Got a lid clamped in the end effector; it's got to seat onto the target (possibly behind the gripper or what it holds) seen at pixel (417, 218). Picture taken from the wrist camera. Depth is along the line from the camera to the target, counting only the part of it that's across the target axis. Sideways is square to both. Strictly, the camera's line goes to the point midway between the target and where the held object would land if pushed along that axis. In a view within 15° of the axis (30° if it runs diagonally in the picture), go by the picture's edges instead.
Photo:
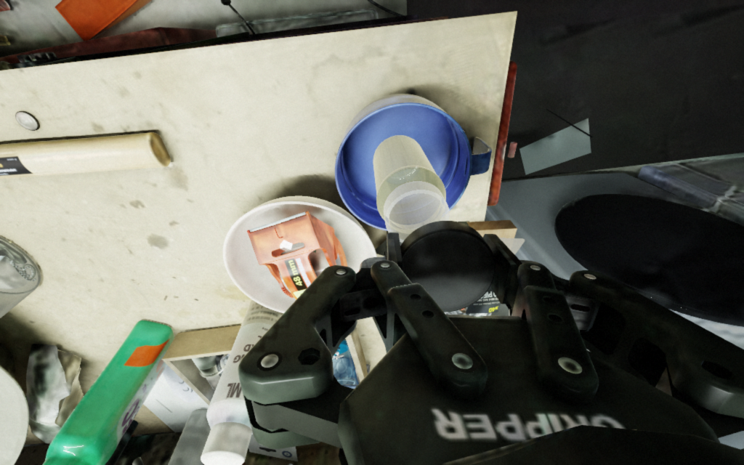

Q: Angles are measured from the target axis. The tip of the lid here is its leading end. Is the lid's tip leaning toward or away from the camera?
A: It's leaning away from the camera.

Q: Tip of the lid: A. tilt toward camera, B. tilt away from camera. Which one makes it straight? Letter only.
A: A

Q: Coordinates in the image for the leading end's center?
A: (441, 262)

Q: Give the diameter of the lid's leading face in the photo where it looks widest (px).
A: 94

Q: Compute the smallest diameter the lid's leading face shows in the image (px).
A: 79

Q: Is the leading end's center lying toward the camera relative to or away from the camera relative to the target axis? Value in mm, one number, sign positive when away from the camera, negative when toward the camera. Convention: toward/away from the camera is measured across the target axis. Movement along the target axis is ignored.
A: +10.2

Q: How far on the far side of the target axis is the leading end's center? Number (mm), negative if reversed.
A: +10.2

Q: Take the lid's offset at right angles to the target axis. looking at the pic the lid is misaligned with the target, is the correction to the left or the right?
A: to the left

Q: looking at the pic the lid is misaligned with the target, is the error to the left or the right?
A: to the right

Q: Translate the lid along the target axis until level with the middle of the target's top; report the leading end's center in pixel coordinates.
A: (429, 228)

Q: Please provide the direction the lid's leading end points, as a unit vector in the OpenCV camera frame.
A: [0.05, -0.41, 0.91]
